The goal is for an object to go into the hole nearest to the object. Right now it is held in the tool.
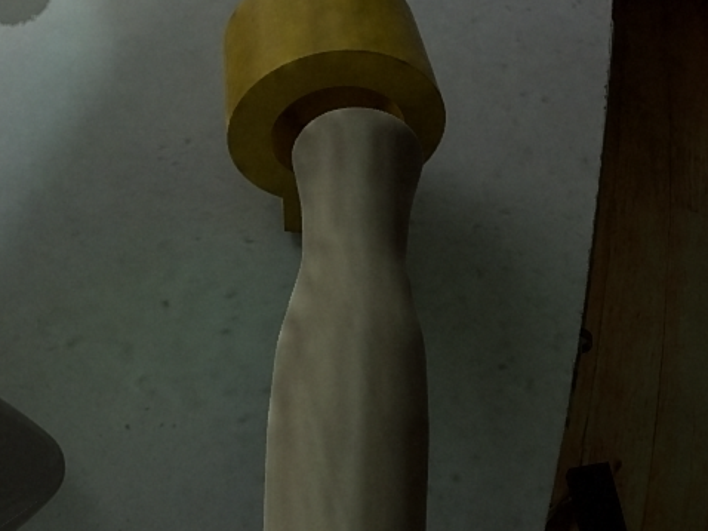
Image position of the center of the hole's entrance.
[338, 135]

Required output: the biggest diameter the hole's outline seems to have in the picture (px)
136

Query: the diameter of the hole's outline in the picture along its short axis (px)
92

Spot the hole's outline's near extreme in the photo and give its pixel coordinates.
[327, 87]

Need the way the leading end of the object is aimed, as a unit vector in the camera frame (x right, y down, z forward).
[0.03, -0.96, 0.28]

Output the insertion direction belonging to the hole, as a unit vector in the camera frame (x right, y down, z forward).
[-0.14, -0.93, 0.35]

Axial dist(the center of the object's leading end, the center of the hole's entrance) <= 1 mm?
No

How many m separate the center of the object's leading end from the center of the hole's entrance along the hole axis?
0.0136 m

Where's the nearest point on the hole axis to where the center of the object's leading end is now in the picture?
[344, 166]

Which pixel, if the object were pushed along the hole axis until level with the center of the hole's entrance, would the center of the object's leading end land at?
[351, 112]

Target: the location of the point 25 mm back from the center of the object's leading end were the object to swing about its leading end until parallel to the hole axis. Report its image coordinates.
[372, 207]

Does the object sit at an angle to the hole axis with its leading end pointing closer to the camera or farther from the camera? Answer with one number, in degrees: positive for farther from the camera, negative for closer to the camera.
-2.9

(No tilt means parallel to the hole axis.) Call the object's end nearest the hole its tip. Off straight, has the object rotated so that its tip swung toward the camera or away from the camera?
Toward the camera

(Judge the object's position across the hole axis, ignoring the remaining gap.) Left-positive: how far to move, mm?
5.6 mm

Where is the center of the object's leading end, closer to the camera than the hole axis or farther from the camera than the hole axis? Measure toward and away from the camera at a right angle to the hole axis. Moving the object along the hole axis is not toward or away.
Closer

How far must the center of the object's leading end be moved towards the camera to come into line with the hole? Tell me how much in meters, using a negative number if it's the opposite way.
-0.0093
